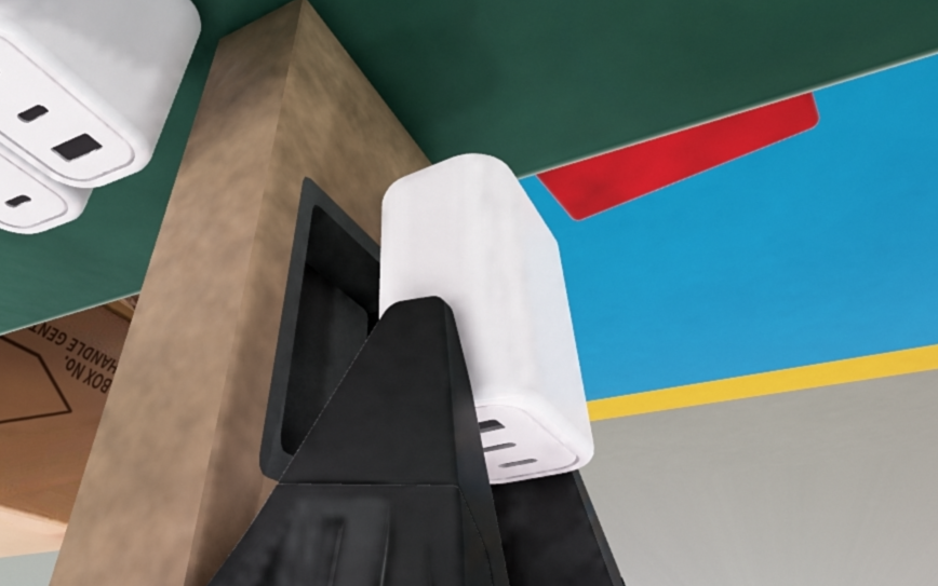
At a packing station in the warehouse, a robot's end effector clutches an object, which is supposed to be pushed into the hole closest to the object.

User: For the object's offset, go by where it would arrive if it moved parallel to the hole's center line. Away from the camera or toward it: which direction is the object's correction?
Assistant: Away from the camera.
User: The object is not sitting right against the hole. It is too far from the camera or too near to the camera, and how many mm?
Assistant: Too near to the camera, by 2.3 mm.
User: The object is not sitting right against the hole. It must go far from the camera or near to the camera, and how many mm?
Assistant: Far from the camera, by 2.3 mm.
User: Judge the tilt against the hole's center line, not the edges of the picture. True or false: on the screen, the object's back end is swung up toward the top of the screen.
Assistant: True
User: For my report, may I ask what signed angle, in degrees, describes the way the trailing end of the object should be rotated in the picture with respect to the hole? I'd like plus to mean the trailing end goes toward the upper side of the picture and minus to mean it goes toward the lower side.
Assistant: -2°
